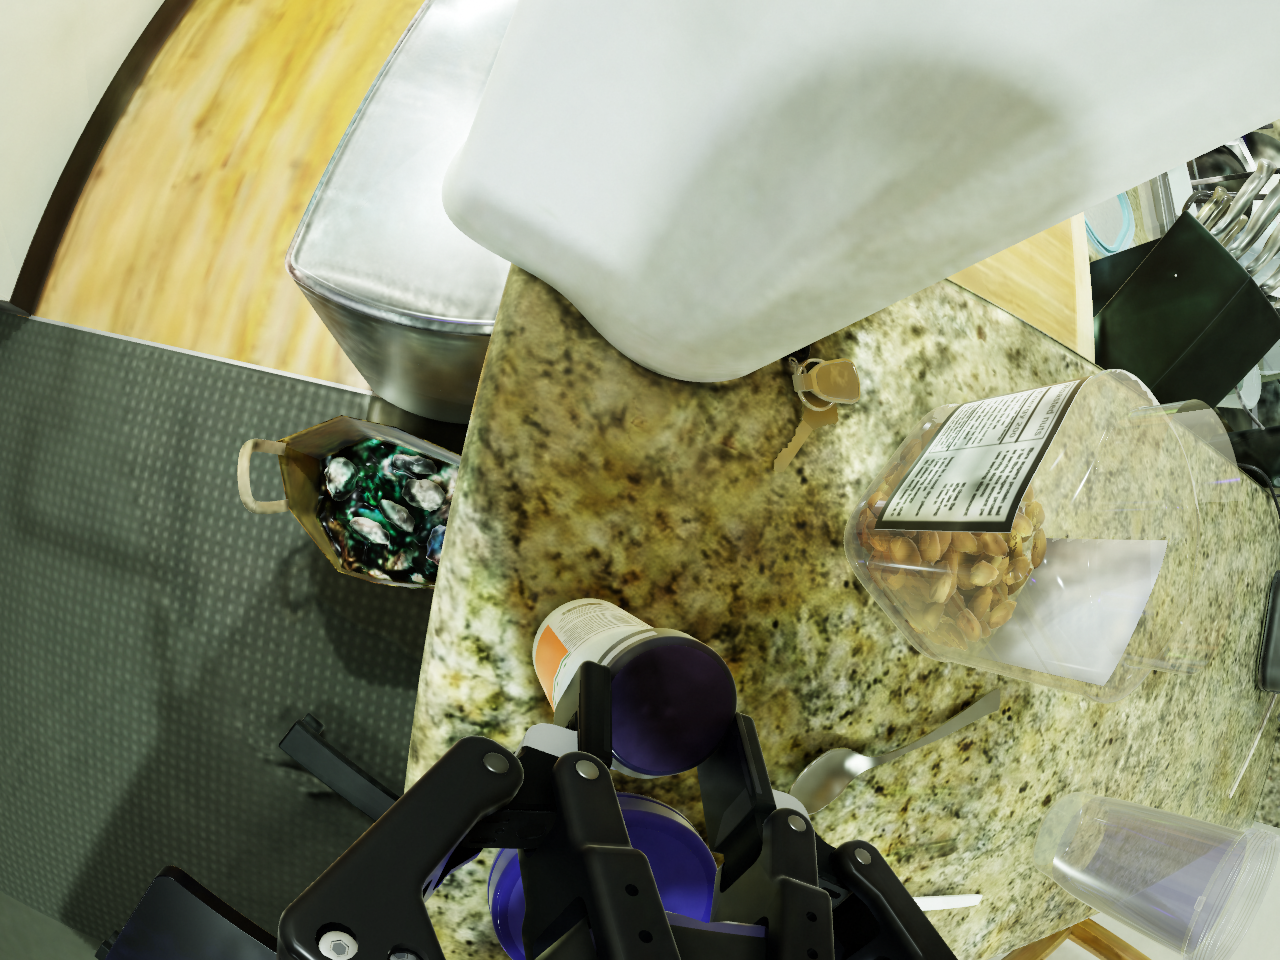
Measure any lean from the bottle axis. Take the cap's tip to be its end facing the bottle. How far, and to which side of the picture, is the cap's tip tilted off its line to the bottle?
2° to the right

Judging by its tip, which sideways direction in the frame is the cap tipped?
Right

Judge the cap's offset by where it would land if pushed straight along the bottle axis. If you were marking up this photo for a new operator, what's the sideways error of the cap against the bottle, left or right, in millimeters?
Left, 1.7 mm

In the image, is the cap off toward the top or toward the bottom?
Top

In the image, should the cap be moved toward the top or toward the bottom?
Bottom

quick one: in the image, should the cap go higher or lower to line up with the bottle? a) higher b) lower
b
